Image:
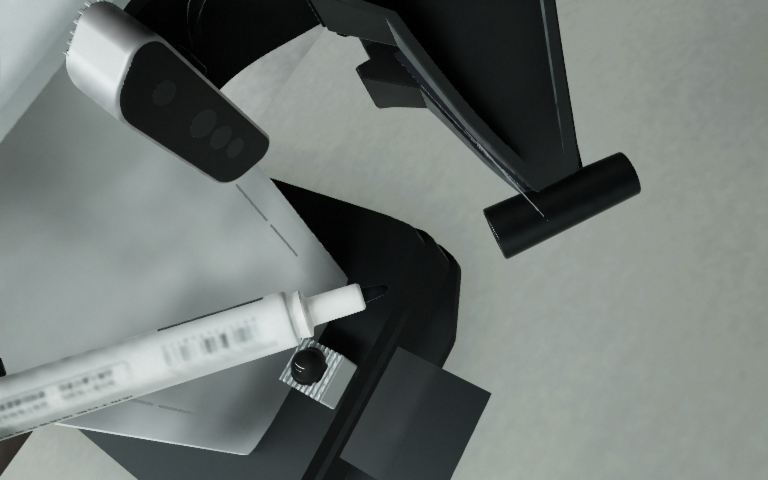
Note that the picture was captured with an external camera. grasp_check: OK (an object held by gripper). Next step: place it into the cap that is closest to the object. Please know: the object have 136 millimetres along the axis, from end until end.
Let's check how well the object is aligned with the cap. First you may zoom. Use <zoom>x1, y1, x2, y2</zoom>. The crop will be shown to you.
<zoom>250, 50, 600, 400</zoom>
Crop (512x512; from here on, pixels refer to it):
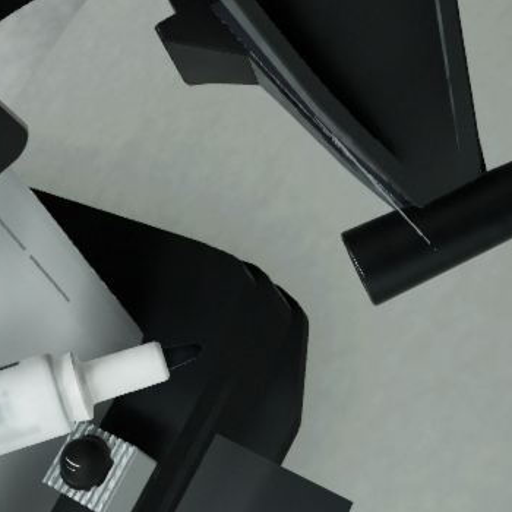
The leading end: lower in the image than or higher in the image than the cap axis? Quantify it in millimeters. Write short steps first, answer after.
Leading end at (202, 347), cap at (357, 270)
Gap along the axis ≈ 31.1 mm
Pushed straight in, it lands at (359, 274)
Its miss has a component of 4.9 px toward the bottom of the picture
Scale that way ≈ 5.68 px/mm
Offset = 4.9 / 5.68 = 0.9 mm
Answer: lower, 0.9 mm
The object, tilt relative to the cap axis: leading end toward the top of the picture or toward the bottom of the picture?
down
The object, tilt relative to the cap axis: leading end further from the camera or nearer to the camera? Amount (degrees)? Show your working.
If it were straight, the object would be seen about 99° from end-on
It's seen about 87° from end-on
Its back end leans 99 - 87 = 12° nearer to the camera, so its leading end points further from the camera
Answer: further, 12°
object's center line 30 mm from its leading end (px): (43, 397)
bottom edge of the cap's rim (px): (371, 300)
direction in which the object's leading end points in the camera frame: [0.95, -0.29, 0.07]
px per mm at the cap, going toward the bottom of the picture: 5.7
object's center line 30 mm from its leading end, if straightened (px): (58, 414)
